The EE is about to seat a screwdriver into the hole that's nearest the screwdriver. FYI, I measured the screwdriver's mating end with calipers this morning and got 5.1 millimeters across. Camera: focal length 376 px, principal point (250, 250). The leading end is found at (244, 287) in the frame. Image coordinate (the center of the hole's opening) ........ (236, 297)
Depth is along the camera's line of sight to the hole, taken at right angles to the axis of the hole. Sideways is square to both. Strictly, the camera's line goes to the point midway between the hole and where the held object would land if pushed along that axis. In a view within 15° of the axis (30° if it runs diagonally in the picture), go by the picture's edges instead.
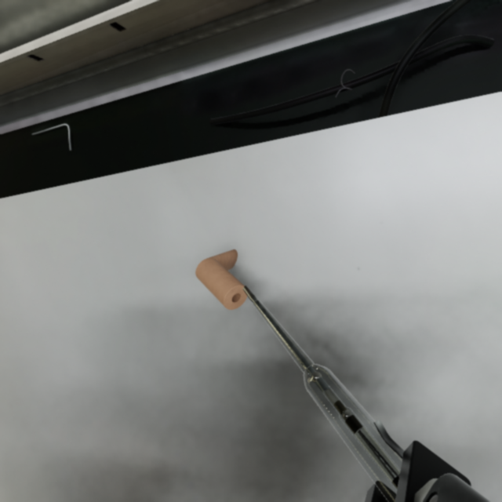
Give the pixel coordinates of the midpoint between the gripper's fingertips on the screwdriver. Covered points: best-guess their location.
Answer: (417, 487)

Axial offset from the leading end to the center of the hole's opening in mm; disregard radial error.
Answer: 2.5 mm

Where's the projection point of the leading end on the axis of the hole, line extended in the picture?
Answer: (238, 300)

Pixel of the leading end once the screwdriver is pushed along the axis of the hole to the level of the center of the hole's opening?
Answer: (241, 285)

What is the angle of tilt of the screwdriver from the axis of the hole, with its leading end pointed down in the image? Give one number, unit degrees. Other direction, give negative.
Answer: -7

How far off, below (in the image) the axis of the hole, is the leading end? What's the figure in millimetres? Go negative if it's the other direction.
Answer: -7.5

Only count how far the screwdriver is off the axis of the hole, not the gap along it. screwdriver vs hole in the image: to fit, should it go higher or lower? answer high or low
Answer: low
